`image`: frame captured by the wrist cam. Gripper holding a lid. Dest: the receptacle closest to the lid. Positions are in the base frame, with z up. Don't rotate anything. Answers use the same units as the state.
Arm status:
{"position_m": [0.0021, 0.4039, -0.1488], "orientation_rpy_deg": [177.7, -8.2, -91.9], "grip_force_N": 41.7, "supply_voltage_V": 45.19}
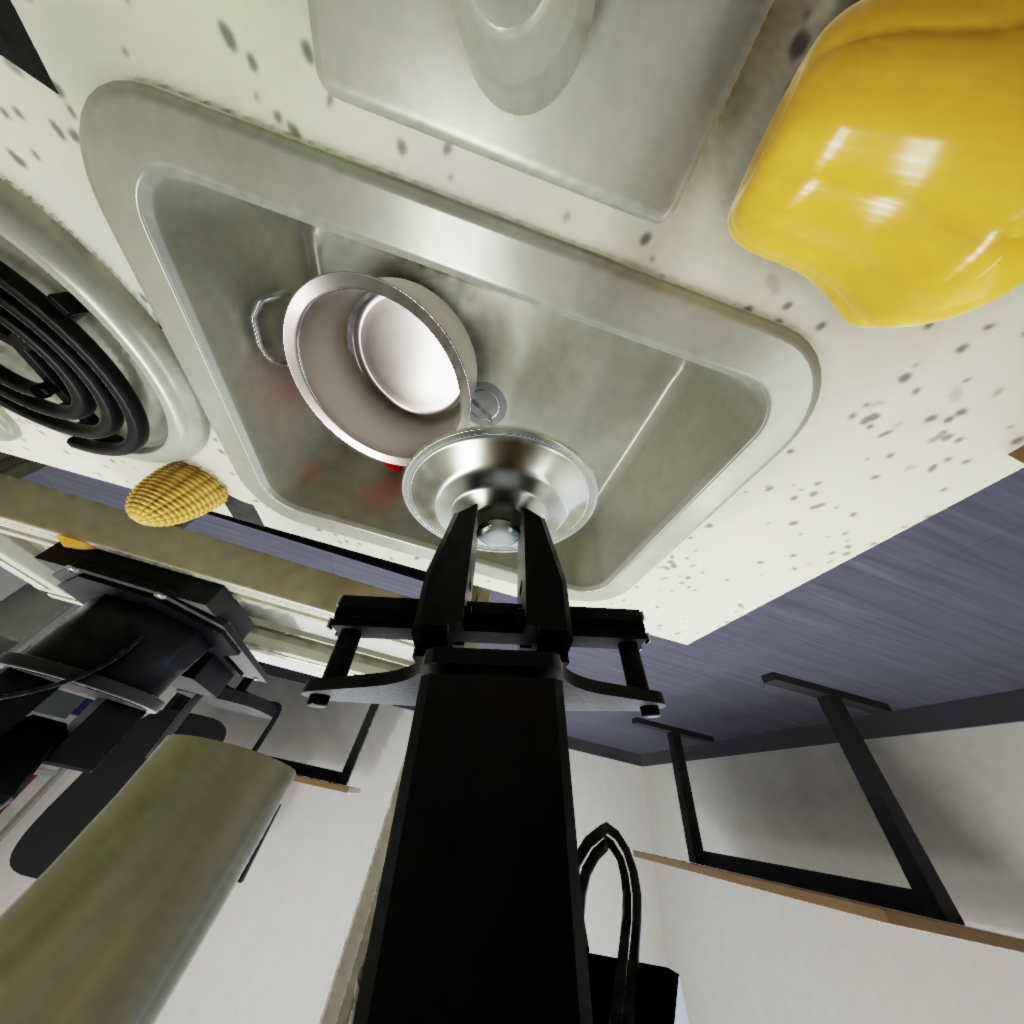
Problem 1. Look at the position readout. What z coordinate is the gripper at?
-0.1488
